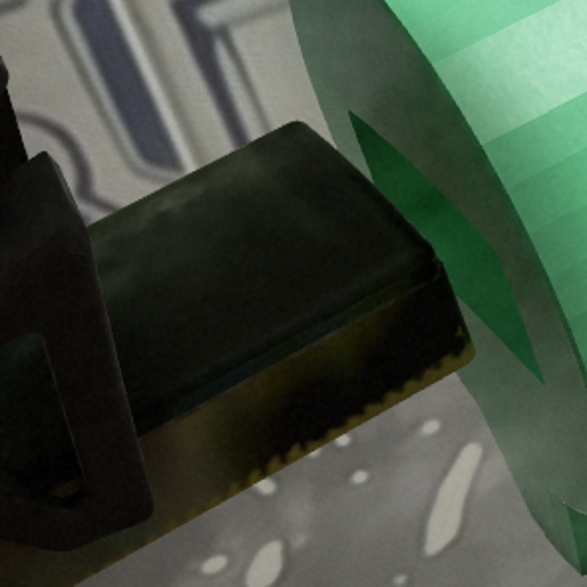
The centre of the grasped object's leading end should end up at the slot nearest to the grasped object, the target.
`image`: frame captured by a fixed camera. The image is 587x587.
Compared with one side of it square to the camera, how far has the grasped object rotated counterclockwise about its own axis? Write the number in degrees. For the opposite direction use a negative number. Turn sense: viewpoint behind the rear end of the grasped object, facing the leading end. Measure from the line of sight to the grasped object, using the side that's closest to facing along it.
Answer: -32
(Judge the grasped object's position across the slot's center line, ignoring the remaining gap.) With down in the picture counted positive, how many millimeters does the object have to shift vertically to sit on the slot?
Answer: 6.3 mm
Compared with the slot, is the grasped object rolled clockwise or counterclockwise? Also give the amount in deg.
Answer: 0°
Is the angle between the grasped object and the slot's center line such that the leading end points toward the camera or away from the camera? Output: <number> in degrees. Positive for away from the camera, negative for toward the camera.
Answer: 1
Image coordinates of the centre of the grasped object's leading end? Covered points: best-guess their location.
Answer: [386, 223]
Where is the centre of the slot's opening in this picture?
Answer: [437, 233]
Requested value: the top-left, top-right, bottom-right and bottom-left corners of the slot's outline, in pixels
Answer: [340, 96], [495, 243], [546, 387], [390, 226]
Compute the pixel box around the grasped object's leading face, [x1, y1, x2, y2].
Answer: [300, 106, 481, 352]
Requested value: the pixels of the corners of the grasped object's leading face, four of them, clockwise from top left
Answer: [300, 106], [437, 236], [481, 352], [343, 212]
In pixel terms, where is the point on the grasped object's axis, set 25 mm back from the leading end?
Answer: [271, 285]
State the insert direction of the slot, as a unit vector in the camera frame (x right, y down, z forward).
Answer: [0.86, -0.46, 0.22]
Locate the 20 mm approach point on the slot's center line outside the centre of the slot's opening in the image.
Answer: [345, 281]
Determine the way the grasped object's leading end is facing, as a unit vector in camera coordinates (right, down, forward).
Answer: [0.85, -0.47, 0.24]
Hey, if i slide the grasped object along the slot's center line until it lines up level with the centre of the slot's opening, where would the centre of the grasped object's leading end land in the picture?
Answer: [420, 205]
